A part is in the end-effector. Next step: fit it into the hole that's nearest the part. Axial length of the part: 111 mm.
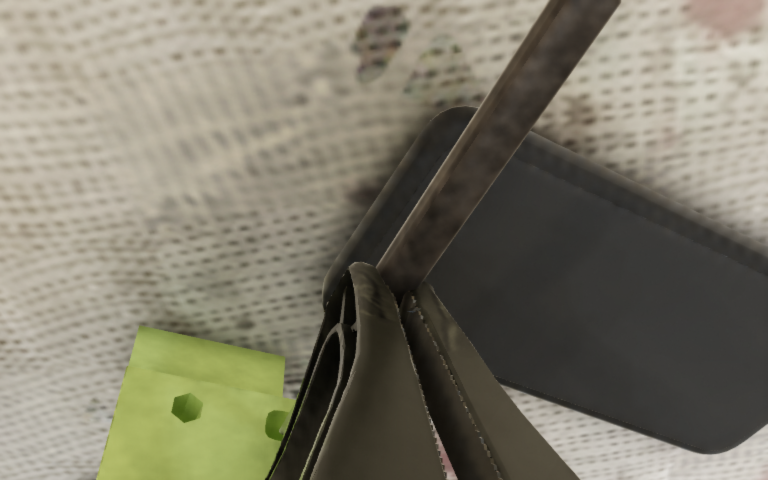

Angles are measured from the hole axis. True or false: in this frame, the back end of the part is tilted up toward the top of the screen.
True
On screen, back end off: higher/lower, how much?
Higher, 9°
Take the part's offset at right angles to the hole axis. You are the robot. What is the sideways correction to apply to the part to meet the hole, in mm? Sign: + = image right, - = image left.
-0.8 mm
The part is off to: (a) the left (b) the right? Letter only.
b
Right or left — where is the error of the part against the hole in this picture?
Right
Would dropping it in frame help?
No
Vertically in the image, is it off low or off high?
Low
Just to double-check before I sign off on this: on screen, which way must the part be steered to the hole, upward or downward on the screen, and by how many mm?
Upward, 2.9 mm
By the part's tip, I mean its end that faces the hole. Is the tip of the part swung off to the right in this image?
No.
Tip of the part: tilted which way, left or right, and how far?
5° to the left
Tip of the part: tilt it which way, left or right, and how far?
5° to the right
